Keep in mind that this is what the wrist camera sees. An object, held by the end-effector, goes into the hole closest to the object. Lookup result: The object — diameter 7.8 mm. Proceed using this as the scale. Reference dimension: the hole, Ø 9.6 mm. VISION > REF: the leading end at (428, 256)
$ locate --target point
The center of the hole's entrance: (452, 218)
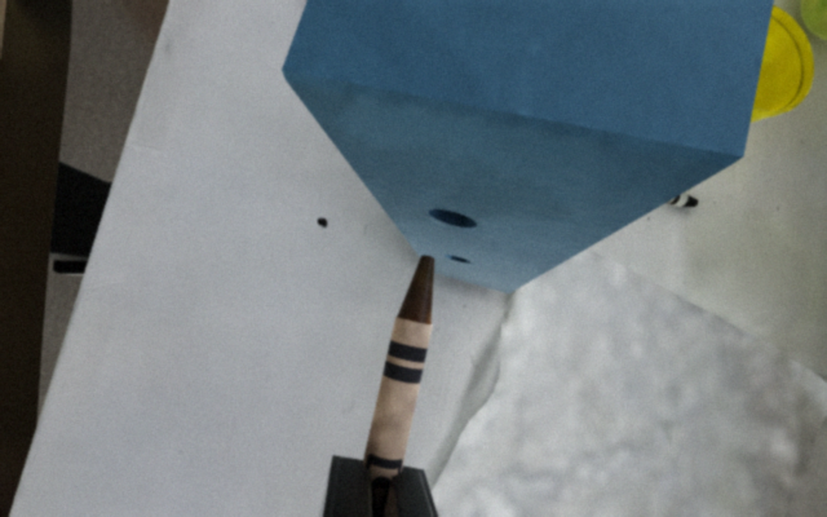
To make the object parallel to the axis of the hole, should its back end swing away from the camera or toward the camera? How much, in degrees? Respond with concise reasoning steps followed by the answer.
If it were straight, the object would be seen about 82° from end-on
It's seen about 82° from end-on
Its back end leans 82 - 82 = 0°
Answer: 0 degrees
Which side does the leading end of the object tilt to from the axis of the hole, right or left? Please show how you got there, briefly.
Leading end at (428, 256)
30 mm back along its center line: (396, 401)
If it were straight, that would be at (386, 398)
The difference has a component of 10.7 px right
At about 5.01 px/mm, that's 10.7 / 5.01 = 2.1 mm
Its back end leans asin(2.1 / 30) = 4° that way, so its leading end points left
Answer: Left
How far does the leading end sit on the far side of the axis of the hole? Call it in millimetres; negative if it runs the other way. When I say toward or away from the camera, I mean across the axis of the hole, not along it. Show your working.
Leading end at (428, 256), hole at (452, 218)
Gap along the axis ≈ 7.1 mm
Pushed straight in, it lands at (437, 224)
Its miss has a component of 9.6 px away from the camera
Scale that way ≈ 1.19 px/mm
Offset = 9.6 / 1.19 = 8.1 mm
Answer: 8.1
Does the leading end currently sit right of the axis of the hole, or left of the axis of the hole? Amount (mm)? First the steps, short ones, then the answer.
Leading end at (428, 256), hole at (452, 218)
Gap along the axis ≈ 7.1 mm
Pushed straight in, it lands at (437, 224)
Its miss has a component of 12.5 px left
Scale that way ≈ 4.97 px/mm
Offset = 12.5 / 4.97 = 2.5 mm
Answer: Left, 2.5 mm
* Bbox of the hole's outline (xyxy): [428, 209, 477, 227]
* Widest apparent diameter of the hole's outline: 51 px
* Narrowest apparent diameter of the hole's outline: 13 px
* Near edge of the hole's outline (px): (454, 212)
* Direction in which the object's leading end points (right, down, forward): [0.22, -0.97, 0.13]
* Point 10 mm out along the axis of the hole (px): (437, 269)
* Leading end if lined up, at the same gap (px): (441, 254)
